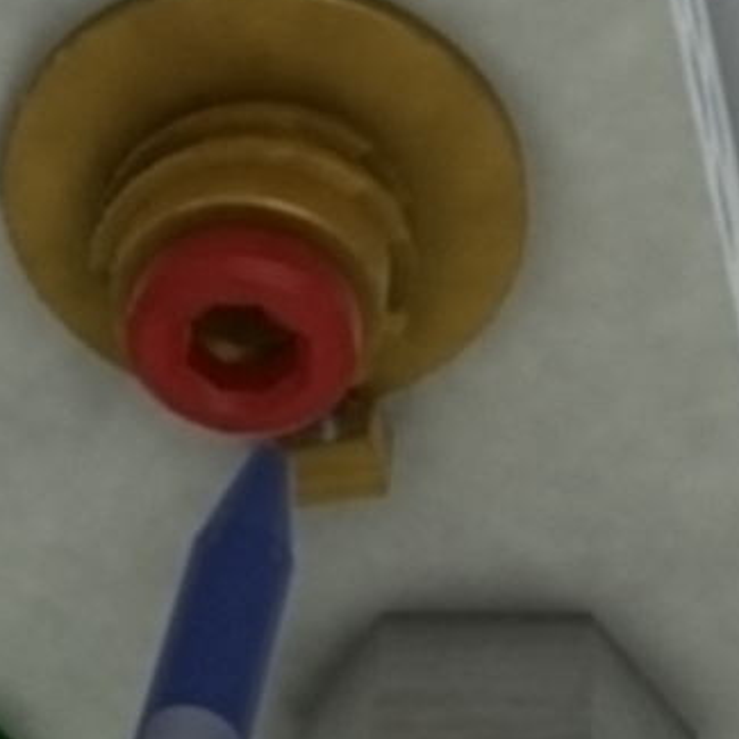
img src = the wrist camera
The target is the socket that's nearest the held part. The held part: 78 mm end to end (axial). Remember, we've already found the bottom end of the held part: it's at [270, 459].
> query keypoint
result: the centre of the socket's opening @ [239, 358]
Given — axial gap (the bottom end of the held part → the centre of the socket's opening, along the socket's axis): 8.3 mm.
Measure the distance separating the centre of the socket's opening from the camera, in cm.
19.0 cm
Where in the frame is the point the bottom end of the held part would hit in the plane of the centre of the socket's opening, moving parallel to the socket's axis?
[280, 387]
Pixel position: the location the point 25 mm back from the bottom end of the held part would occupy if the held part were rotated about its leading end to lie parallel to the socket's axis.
[234, 708]
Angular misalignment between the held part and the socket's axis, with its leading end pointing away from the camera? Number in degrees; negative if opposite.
-1
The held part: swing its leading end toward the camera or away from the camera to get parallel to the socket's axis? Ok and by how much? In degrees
away, 1°
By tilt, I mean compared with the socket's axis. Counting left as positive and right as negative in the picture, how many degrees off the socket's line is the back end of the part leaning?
5°
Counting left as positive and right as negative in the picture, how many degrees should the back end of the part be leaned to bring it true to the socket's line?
-5°
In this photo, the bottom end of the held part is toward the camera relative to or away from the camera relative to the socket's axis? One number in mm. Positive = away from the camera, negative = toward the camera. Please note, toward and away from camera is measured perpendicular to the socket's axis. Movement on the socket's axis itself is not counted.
+2.3
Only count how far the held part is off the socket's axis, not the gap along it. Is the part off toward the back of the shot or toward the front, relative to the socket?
Toward the back
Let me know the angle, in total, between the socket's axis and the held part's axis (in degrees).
5°
